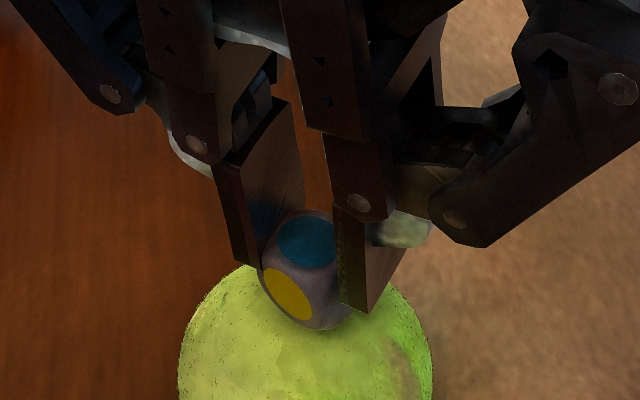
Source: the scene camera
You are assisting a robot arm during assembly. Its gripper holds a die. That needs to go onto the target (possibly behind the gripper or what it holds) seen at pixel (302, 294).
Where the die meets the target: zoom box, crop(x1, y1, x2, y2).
crop(230, 220, 410, 400)
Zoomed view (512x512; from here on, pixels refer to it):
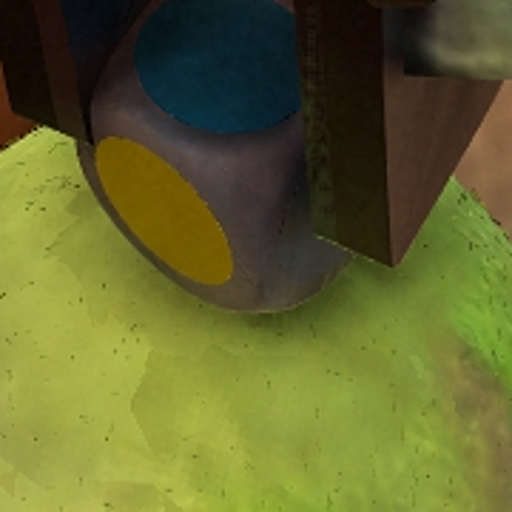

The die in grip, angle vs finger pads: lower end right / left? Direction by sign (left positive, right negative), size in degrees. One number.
-1

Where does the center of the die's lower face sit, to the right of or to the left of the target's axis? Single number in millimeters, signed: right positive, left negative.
3

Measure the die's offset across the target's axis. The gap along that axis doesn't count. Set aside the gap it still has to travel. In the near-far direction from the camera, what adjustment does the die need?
Move it farther from the camera.

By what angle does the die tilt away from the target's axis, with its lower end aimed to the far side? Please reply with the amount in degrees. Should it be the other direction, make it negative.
1

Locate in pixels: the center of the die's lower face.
(249, 214)

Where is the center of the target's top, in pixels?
(206, 212)

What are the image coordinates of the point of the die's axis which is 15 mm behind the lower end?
(243, 95)

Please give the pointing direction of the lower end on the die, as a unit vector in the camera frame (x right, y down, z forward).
[0.03, 0.68, 0.73]

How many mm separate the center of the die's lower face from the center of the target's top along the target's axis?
1 mm

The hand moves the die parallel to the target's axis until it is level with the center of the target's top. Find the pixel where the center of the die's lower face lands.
(249, 222)
